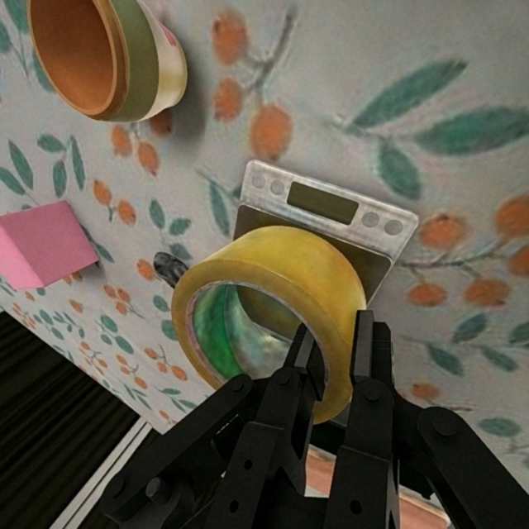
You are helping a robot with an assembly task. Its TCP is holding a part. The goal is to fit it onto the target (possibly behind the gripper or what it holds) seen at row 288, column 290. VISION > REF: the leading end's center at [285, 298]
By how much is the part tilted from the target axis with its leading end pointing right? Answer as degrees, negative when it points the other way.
4
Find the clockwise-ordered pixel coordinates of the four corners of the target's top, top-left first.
[238, 200], [397, 259], [332, 361], [221, 307]
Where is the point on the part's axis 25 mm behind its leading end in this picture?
[270, 320]
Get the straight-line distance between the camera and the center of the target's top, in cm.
17.7 cm
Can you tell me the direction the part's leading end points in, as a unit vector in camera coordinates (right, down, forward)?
[0.42, -0.40, 0.81]
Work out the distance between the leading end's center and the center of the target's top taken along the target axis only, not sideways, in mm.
11.3
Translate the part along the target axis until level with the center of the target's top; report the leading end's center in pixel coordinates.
[290, 289]
